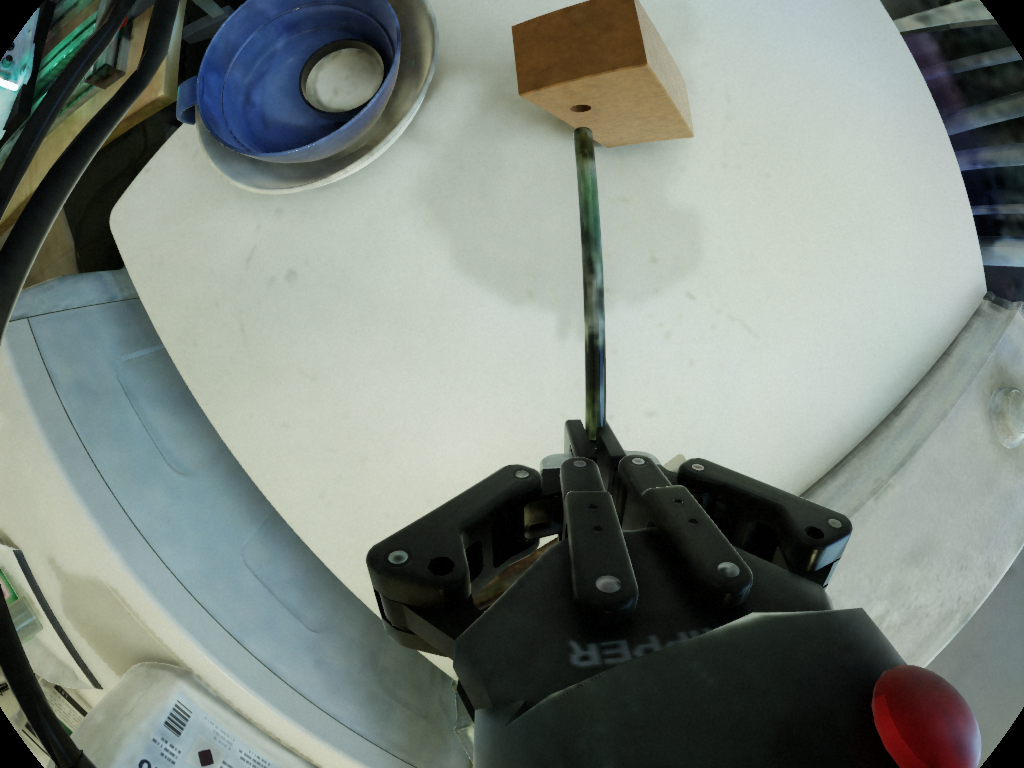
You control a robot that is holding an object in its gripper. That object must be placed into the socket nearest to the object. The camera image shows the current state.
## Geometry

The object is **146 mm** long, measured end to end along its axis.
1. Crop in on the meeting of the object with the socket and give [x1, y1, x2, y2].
[520, 80, 640, 200]
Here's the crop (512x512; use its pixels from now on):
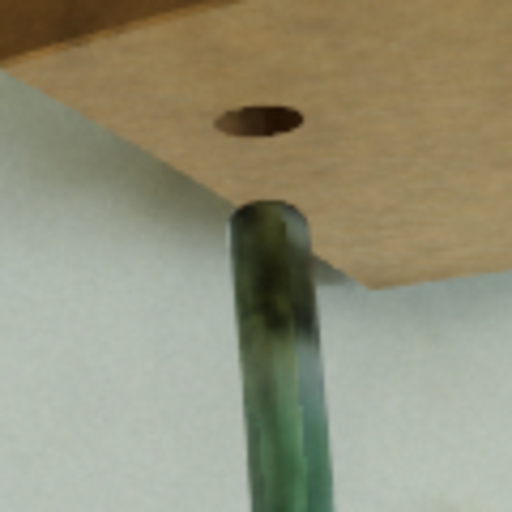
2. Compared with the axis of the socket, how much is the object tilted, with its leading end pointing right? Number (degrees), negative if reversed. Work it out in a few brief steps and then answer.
Leading end at [266, 214]
30 mm back along its center line: [287, 472]
If it were straight, that would be at [295, 489]
The difference has a component of 6.1 px left
At about 10.12 px/mm, that's 6.1 / 10.12 = 0.6 mm
Its back end leans asin(0.6 / 30) = 1° that way, so its leading end points right
So: 1
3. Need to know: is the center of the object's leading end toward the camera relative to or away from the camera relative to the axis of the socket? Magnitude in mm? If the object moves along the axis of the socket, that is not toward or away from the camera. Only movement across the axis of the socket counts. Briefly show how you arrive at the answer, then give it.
Leading end at [266, 214], socket at [259, 121]
Gap along the axis ≈ 10.0 mm
Pushed straight in, it lands at [256, 128]
Its miss has a component of 6.4 px away from the camera
Scale that way ≈ 3.45 px/mm
Offset = 6.4 / 3.45 = 1.9 mm
So: Away, 1.9 mm
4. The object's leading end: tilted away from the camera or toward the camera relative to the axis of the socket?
Away
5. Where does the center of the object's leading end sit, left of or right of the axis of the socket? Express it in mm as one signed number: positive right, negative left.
-0.4
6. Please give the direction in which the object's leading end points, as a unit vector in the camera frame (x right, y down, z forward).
[-0.02, -1.00, -0.06]
